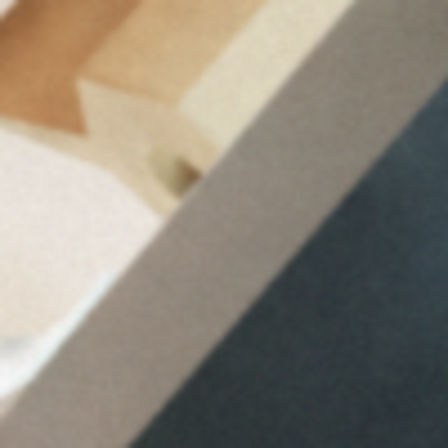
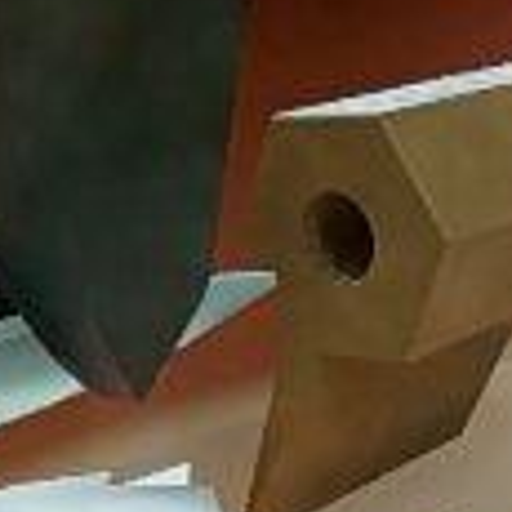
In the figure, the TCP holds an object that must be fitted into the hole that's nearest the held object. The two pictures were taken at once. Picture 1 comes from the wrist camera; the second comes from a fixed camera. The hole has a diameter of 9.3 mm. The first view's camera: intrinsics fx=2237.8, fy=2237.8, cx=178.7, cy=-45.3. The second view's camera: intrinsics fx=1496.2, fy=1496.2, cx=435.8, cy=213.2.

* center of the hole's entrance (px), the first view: [186, 184]
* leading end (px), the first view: [113, 276]
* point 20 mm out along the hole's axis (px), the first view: [41, 353]
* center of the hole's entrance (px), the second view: [336, 238]
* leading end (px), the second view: [269, 279]
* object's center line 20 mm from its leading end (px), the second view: [127, 328]
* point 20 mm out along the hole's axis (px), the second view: [183, 287]
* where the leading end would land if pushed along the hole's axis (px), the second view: [343, 254]
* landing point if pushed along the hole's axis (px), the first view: [185, 192]
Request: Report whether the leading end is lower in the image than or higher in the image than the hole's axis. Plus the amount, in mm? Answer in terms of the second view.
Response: 1.7 mm lower
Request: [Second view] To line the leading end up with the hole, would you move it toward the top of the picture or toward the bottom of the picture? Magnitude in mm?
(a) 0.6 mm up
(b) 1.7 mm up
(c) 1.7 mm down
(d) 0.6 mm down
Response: b
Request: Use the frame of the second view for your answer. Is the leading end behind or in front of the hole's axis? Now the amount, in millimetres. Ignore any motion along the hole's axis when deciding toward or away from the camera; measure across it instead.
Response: 0.2 mm in front
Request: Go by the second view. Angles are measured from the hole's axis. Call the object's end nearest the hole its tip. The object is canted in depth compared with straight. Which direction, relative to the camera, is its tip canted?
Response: Away from the camera
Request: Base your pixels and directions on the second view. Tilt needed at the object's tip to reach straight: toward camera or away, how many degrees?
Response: Toward, 10°
